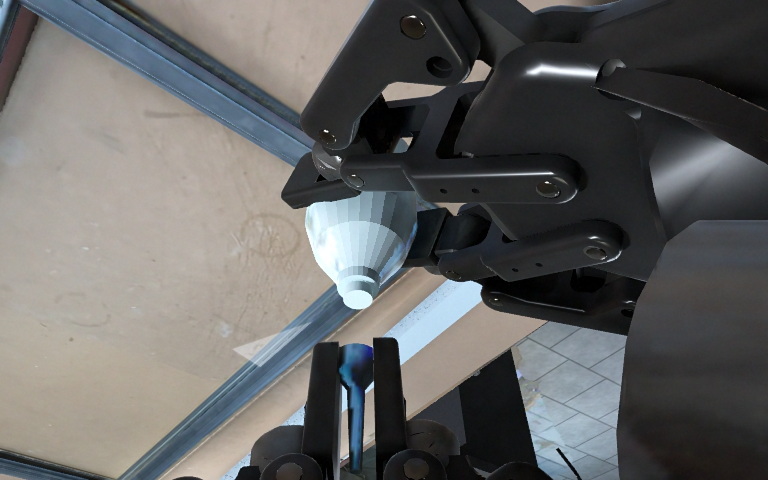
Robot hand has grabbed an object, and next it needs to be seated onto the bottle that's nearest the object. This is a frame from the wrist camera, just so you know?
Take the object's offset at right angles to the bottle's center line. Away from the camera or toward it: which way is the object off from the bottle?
toward
